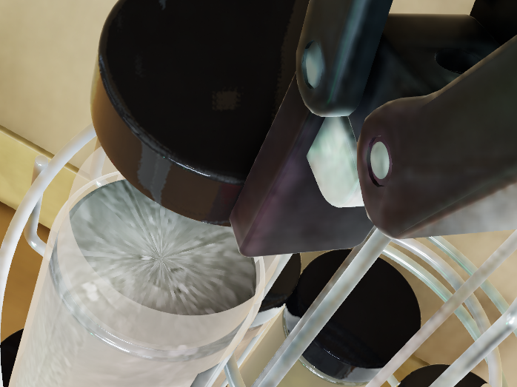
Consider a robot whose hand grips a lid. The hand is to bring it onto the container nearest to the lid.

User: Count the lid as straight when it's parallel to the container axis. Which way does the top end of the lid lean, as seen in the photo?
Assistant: Left
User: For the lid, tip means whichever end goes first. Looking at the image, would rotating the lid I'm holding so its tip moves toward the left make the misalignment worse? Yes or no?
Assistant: No
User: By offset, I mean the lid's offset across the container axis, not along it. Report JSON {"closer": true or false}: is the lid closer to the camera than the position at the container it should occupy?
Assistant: {"closer": false}
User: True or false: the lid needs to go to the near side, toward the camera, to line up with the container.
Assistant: True
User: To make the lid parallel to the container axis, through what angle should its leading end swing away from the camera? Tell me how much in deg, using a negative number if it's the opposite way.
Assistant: -1.5
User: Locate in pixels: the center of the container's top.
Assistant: (161, 257)
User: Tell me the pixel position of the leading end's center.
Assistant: (225, 114)
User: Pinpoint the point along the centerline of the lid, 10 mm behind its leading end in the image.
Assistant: (238, 75)
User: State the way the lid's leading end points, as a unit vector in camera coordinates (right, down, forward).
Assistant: [-0.24, 0.47, 0.85]
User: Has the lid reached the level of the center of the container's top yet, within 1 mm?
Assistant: no
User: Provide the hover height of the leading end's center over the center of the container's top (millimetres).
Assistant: 39
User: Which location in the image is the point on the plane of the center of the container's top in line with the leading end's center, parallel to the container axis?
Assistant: (170, 235)
